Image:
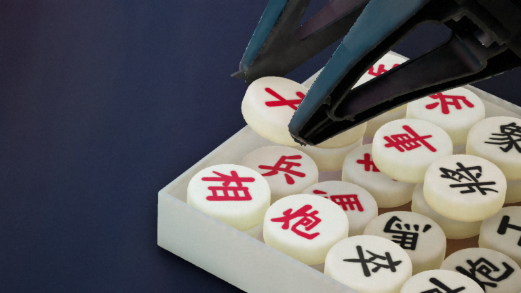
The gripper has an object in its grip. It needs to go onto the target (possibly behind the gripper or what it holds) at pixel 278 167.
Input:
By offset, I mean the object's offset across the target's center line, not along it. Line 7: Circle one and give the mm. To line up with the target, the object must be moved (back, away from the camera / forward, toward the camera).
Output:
Forward, toward the camera, 2 mm
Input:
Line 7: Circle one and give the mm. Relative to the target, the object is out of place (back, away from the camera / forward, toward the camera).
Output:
Back, away from the camera, 2 mm
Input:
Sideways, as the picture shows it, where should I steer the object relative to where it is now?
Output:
Further right
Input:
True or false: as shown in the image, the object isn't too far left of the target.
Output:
False
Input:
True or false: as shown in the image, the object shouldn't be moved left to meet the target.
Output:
True
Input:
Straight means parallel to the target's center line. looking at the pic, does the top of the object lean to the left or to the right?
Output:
right
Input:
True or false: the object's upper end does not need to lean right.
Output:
true
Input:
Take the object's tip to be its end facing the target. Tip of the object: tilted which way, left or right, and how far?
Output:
16° to the left
